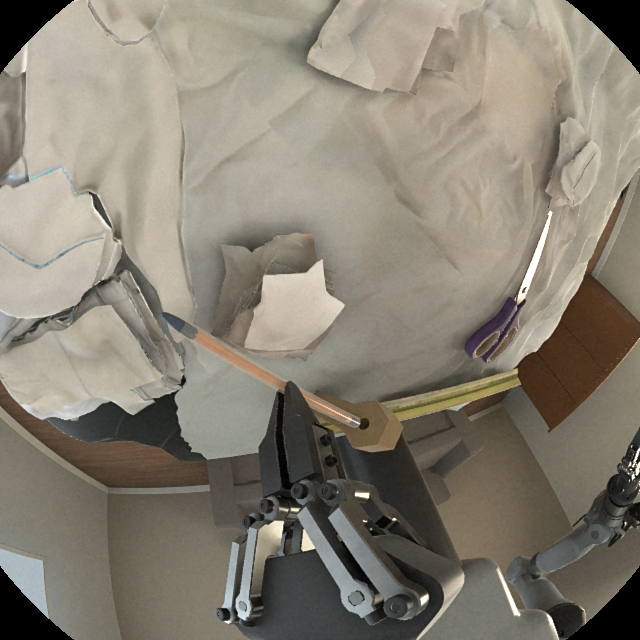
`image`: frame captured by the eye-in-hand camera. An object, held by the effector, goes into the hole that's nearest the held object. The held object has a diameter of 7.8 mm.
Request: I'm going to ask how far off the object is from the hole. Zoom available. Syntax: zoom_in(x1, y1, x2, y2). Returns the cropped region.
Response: zoom_in(310, 370, 410, 470)
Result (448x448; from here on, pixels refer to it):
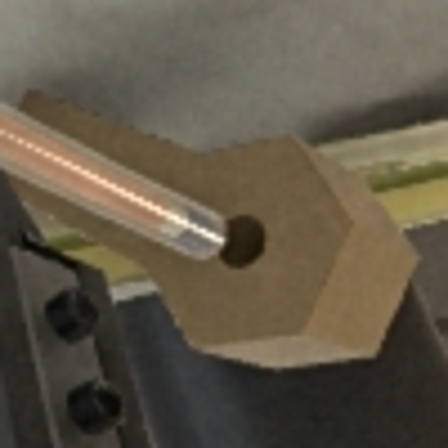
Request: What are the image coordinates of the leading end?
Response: (207, 237)
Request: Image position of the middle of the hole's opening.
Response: (241, 241)
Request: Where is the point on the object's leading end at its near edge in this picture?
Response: (225, 244)
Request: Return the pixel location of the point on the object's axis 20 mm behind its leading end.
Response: (130, 199)
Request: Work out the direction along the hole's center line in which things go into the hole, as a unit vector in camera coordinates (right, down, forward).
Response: [0.57, 0.48, 0.67]
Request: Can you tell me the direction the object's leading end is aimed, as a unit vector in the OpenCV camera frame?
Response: [0.65, 0.52, 0.55]
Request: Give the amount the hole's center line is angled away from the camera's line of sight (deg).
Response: 29.0
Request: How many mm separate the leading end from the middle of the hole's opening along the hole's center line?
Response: 26 mm
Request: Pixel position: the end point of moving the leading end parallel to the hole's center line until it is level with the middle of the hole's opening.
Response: (278, 265)
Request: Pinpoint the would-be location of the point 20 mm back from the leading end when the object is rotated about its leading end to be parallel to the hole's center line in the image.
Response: (142, 209)
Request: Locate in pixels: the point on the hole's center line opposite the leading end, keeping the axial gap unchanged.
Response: (168, 210)
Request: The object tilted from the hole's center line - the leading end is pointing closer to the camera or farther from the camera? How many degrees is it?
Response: 8.4 deg closer
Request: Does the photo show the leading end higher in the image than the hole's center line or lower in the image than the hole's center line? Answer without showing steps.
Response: Lower
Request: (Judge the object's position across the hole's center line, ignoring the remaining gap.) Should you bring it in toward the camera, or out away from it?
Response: Out away from it
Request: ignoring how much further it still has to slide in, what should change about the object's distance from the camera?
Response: make it farther
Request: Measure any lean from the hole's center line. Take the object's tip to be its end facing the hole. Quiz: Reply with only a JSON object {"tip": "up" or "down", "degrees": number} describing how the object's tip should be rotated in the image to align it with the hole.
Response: {"tip": "up", "degrees": 1.8}
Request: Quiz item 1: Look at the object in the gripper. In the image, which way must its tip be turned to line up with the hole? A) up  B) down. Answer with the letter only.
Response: A
